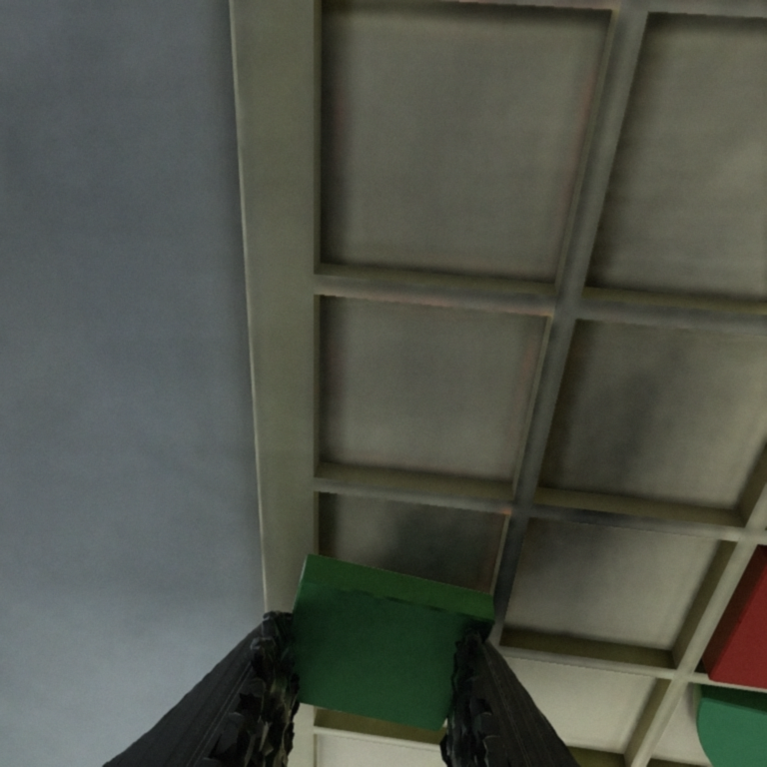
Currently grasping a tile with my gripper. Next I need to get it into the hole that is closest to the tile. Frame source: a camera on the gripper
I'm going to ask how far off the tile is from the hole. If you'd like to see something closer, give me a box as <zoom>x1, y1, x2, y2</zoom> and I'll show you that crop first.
<zoom>210, 320, 650, 760</zoom>
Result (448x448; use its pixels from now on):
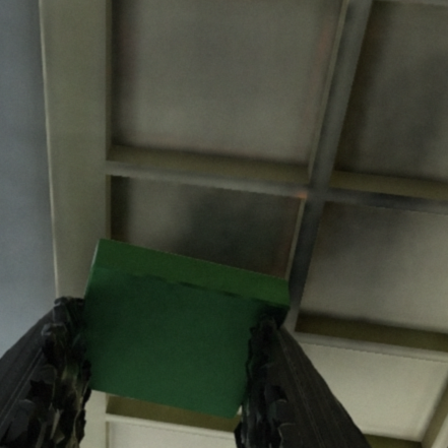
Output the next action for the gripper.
Swing the tile's tail end 3° left, pivoting on its leading end. Twist it 11° counterclockwise, as seen from its tail end. Shift the tile 2.3 mm right and 5.6 mm towards the camera. Then push it straight in.
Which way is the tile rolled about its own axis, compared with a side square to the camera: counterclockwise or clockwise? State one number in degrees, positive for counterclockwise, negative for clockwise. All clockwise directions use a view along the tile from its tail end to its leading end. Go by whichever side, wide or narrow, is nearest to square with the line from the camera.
-10
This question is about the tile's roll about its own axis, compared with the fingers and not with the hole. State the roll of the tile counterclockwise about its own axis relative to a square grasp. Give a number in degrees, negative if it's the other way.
-11
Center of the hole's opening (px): (197, 256)
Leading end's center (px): (172, 319)
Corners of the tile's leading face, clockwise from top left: (99, 235), (289, 278), (234, 390), (68, 355)
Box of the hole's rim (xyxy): [103, 172, 307, 330]
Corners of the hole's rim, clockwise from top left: (103, 172), (307, 197), (279, 330), (104, 305)
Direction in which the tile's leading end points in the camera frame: [0.07, -0.51, 0.86]
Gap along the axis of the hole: 7.0 mm
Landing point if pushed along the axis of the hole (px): (178, 279)
